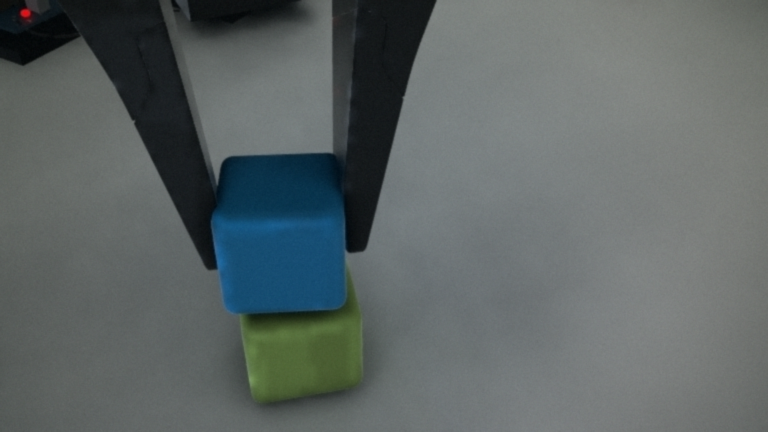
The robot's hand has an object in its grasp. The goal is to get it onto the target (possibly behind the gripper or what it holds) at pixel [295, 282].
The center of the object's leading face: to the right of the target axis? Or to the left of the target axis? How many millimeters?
Left, 1.8 mm
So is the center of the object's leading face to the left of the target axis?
Yes
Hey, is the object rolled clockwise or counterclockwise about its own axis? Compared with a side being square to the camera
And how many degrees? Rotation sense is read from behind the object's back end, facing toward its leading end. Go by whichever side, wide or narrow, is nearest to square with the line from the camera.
Clockwise, 4.3 degrees
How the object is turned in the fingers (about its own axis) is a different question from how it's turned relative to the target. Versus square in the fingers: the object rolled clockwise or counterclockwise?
Clockwise
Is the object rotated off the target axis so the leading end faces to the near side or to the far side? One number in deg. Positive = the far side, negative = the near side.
-3.6
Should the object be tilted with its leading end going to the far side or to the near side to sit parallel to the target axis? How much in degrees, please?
Far side, 3.6 degrees
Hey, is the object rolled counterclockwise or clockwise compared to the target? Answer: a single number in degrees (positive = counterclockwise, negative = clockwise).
-8.0
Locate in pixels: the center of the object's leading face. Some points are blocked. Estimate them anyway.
[287, 278]
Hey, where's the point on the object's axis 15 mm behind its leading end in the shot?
[282, 225]
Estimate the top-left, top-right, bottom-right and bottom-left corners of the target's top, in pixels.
[235, 254], [340, 240], [360, 313], [244, 331]
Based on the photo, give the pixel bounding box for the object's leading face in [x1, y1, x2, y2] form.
[225, 241, 345, 319]
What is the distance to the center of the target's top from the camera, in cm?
17.9 cm
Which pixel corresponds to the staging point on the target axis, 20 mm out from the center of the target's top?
[289, 215]
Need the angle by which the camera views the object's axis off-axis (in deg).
49.8 degrees
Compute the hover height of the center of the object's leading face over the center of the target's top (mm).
1.2 mm
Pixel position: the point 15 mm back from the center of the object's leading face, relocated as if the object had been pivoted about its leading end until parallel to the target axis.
[282, 228]
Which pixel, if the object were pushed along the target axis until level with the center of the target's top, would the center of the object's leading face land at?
[287, 281]
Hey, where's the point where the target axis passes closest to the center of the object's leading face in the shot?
[295, 279]
